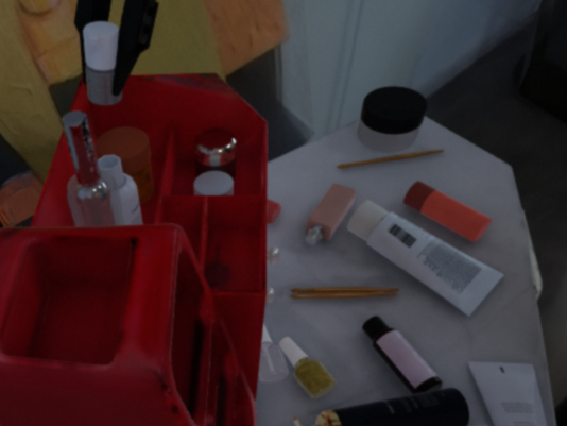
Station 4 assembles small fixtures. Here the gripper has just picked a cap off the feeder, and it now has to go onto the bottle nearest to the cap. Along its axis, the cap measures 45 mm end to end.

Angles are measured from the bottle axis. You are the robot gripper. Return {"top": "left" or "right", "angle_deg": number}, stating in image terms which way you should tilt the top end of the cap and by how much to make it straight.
{"top": "left", "angle_deg": 8}

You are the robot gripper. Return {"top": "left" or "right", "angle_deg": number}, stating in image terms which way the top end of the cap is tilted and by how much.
{"top": "right", "angle_deg": 8}

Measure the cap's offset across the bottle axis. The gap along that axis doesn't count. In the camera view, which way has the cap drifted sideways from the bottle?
To the right

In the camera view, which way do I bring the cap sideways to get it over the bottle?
To the left

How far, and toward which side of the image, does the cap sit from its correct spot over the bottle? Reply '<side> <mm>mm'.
right 7.1mm
